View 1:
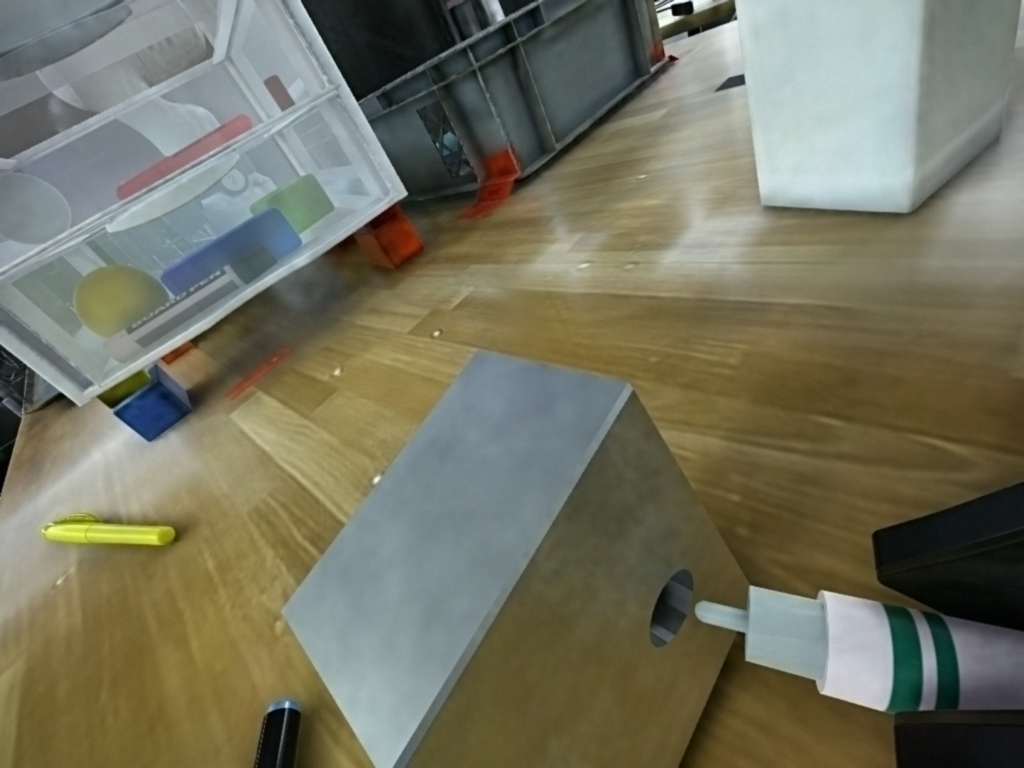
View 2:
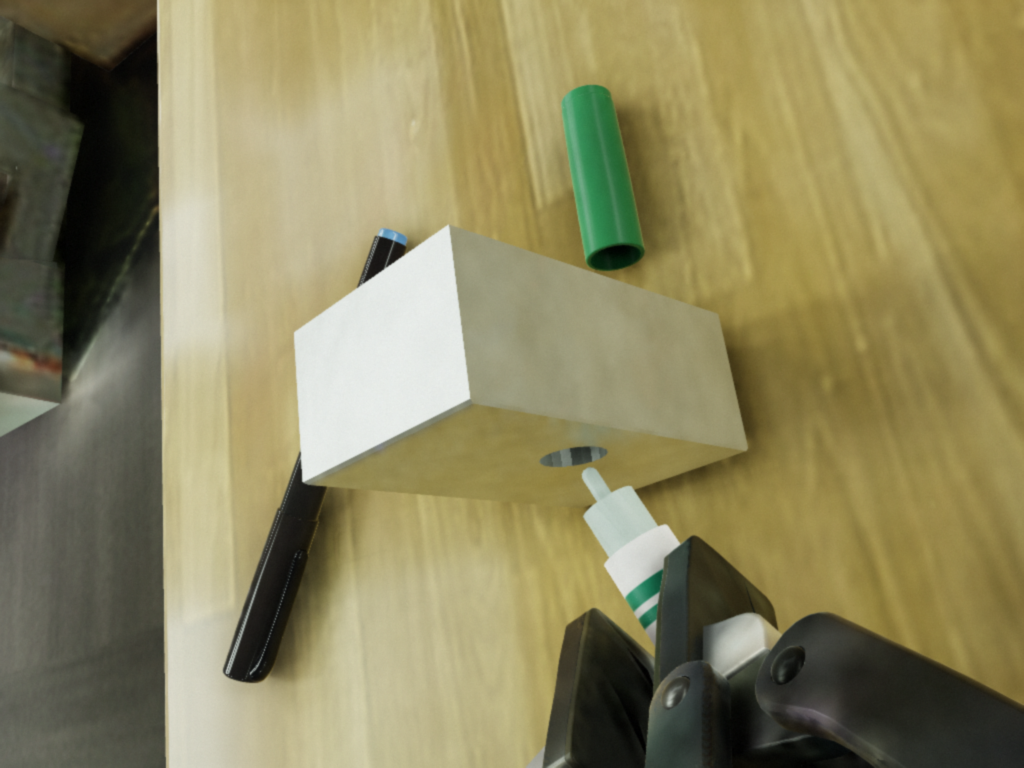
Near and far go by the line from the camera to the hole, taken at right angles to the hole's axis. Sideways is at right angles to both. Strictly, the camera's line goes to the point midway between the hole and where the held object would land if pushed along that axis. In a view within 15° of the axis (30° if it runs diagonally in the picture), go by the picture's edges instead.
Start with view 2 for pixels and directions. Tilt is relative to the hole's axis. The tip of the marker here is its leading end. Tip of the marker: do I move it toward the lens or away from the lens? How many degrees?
Toward the lens, 1.6°

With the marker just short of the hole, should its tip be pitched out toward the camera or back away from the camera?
Out toward the camera

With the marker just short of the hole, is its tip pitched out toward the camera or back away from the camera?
Back away from the camera

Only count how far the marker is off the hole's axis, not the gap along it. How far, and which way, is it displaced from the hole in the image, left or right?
2.0 mm right

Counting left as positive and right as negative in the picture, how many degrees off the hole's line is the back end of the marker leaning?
-23.2°
